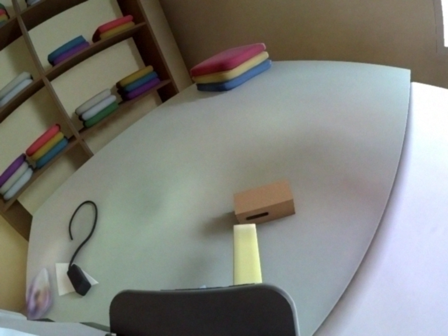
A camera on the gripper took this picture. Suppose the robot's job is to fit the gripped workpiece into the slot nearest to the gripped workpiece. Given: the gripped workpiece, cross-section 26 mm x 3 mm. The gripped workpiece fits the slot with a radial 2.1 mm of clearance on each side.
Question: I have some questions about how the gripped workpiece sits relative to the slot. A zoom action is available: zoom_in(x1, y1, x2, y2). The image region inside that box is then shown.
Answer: zoom_in(180, 170, 320, 310)
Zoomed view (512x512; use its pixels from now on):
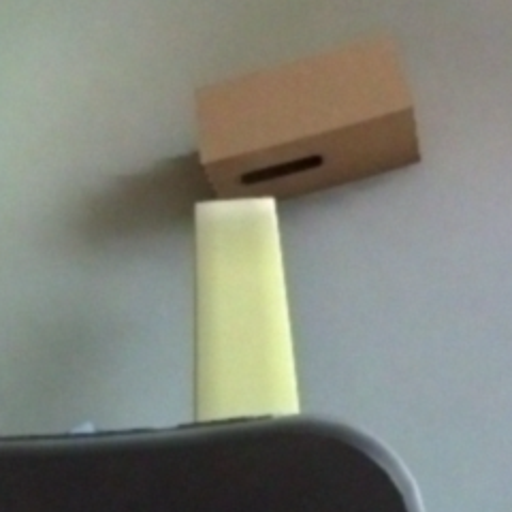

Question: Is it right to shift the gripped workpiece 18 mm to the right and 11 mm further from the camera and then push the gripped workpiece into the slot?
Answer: Not yet. Tilt the gripped workpiece's rear end 12° further from the camera, pivoting on its leading end. Roll it 13° anticlockwise, as seen from its rear end. Then make that move, and push it straight in.

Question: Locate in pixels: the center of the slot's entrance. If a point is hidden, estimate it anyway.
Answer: (281, 170)

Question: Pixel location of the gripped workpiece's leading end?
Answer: (233, 203)

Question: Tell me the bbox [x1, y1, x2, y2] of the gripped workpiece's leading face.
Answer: [194, 197, 273, 208]

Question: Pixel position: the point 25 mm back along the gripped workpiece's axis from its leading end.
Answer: (237, 258)

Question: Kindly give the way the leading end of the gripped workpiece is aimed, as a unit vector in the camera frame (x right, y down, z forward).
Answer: [0.03, -0.44, 0.90]

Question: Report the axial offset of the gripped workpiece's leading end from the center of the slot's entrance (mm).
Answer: 19

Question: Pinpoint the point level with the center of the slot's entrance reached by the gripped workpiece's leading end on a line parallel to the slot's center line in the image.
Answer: (228, 158)
